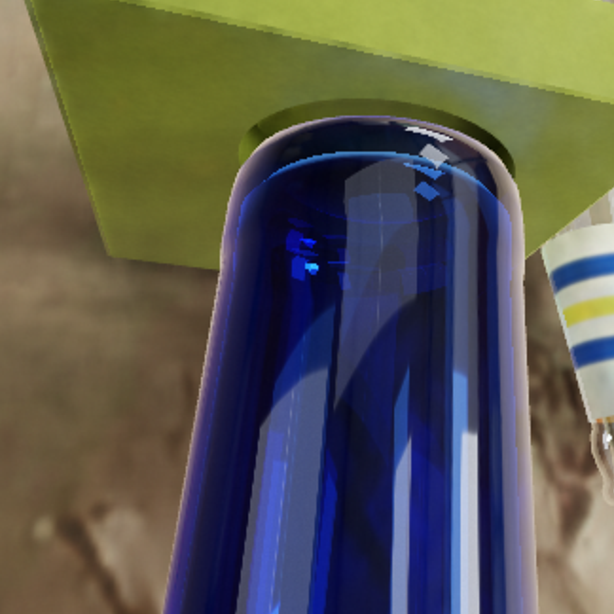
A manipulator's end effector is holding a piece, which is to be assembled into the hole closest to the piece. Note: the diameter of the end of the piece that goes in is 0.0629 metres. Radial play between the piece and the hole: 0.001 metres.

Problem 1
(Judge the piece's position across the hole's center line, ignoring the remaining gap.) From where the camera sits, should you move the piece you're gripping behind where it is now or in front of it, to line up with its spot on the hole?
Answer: Behind
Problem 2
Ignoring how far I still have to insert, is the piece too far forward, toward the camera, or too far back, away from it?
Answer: It's too far forward.
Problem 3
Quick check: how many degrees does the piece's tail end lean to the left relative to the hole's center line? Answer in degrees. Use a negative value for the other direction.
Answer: -1.0
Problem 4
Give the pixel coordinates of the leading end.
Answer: (380, 176)
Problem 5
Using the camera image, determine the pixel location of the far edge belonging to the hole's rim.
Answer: (374, 225)
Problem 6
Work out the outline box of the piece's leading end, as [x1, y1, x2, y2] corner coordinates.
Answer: [253, 109, 504, 226]
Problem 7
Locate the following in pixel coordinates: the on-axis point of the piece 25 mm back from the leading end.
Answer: (373, 283)
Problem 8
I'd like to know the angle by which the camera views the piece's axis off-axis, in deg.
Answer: 62.8
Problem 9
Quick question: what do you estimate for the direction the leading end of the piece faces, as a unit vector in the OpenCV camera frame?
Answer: [0.02, -0.88, 0.47]
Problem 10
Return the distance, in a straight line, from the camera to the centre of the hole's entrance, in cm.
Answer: 16.8 cm
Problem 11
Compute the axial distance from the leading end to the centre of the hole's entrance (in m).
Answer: 0.005
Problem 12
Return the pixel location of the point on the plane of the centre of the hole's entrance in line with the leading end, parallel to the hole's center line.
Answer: (381, 157)
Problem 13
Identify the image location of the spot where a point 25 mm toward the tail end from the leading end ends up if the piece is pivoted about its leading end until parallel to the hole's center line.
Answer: (371, 283)
